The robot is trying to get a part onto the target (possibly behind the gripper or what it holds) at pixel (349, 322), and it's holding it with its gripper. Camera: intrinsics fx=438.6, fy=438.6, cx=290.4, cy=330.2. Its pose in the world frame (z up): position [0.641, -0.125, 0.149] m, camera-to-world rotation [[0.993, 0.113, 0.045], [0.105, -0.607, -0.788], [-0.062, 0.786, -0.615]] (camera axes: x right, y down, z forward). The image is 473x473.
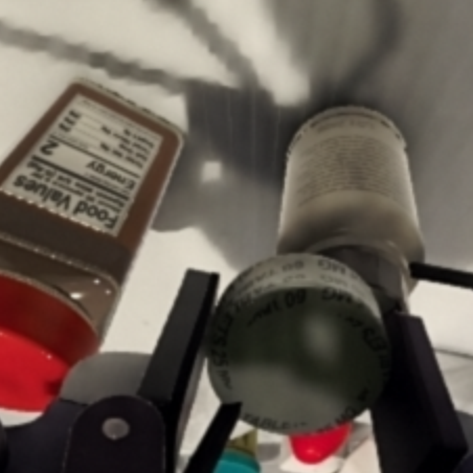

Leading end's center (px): [296, 332]
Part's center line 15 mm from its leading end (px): [299, 370]
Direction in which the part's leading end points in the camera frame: [-0.03, -0.52, 0.85]
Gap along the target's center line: 16 mm
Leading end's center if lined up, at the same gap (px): [350, 369]
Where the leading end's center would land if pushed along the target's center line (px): [300, 284]
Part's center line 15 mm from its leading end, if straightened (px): [293, 387]
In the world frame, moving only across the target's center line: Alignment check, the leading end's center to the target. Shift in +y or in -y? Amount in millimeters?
-y, 13 mm
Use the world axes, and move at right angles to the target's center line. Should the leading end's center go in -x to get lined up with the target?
No
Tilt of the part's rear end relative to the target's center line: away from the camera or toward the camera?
Toward
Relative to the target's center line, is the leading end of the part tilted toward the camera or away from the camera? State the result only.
Away
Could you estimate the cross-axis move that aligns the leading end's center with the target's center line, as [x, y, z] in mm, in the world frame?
[15.7, -13.0, 0.0]
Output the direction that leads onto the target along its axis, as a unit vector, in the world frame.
[0.00, 0.00, -1.00]
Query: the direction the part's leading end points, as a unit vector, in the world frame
[-0.05, -0.36, -0.93]
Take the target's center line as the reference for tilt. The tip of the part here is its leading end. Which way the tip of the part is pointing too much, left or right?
It points too much to the left.
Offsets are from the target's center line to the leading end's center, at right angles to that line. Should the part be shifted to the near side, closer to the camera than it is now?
No
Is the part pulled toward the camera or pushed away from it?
pulled
